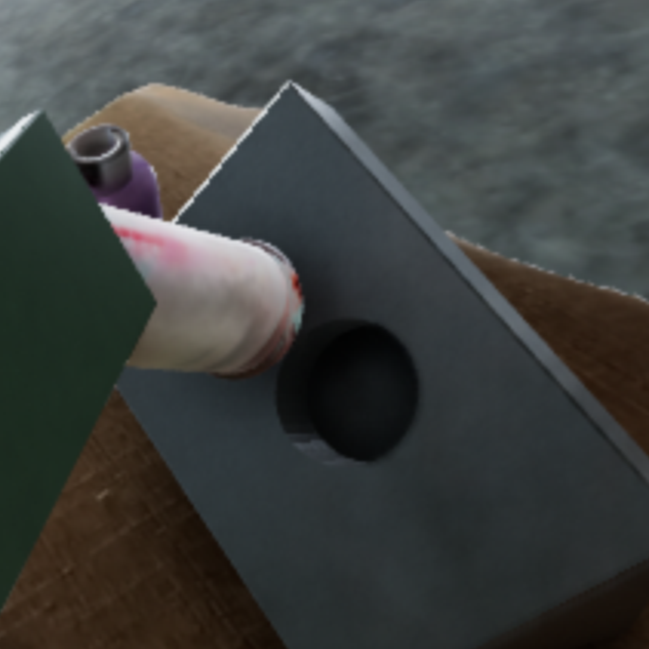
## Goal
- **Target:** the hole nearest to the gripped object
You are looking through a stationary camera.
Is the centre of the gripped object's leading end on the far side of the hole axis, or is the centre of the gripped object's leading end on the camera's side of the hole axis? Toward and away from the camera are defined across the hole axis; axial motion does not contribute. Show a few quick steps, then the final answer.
Leading end at (240, 311), hole at (342, 393)
Gap along the axis ≈ 11.0 mm
Pushed straight in, it lands at (270, 316)
Its miss has a component of 84.2 px away from the camera
Scale that way ≈ 5.25 px/mm
Offset = 84.2 / 5.25 = 16.0 mm
So: Far side
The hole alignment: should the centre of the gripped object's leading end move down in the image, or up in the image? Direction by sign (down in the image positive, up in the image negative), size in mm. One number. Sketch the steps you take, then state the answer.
Leading end at (240, 311), hole at (342, 393)
Gap along the axis ≈ 11.0 mm
Pushed straight in, it lands at (270, 316)
Its miss has a component of 69.5 px up in the image
Scale that way ≈ 5.74 px/mm
Offset = 69.5 / 5.74 = 12.1 mm
So: 12.1
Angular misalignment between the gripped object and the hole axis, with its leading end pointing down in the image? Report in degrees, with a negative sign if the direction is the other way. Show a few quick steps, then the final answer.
Leading end at (240, 311)
20 mm back along its center line: (177, 298)
If it were straight, that would be at (176, 300)
The difference has a component of 2.6 px up in the image
At about 6.69 px/mm, that's 2.6 / 6.69 = 0.4 mm
Its rear end leans asin(0.4 / 20) = 1° that way, so its leading end points down in the image
So: 1
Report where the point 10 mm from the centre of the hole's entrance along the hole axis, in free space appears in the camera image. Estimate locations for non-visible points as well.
(317, 393)
